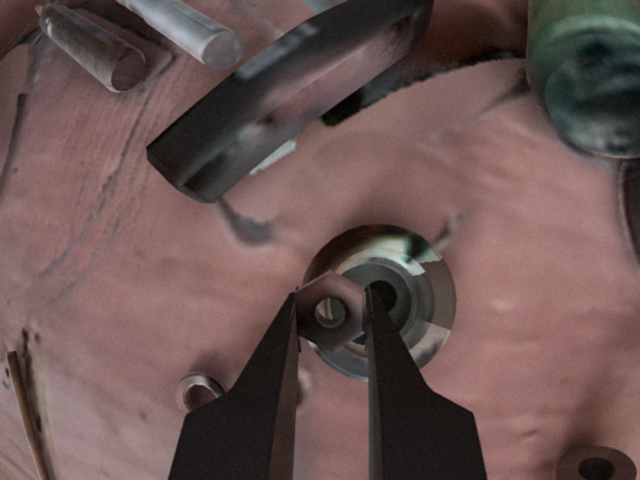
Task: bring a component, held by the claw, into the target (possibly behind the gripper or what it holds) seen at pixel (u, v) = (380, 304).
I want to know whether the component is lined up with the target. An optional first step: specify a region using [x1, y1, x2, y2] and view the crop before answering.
[130, 90, 490, 450]
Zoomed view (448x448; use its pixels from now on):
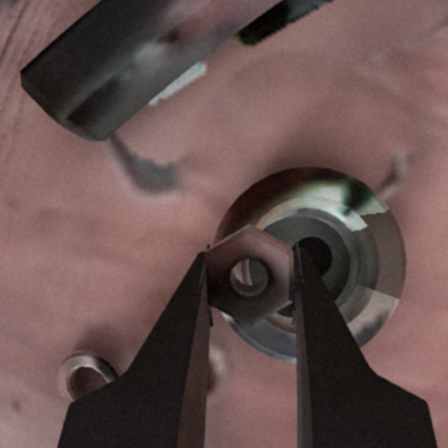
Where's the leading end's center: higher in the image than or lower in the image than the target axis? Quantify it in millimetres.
0.1 mm lower
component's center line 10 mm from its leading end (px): (249, 278)
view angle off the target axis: 7°
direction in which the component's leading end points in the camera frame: [0.06, 0.03, 1.00]
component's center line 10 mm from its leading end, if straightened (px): (248, 271)
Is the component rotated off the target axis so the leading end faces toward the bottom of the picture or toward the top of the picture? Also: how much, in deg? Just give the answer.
7° up
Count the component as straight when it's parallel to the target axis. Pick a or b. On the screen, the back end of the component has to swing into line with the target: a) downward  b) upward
b
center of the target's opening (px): (312, 266)
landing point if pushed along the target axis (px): (251, 267)
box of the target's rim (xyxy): [243, 198, 378, 333]
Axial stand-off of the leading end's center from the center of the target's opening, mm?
Hard to tell when looking along the axis: probably 0 to 7 mm. A side view would help.
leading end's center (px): (250, 268)
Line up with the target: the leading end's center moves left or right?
right
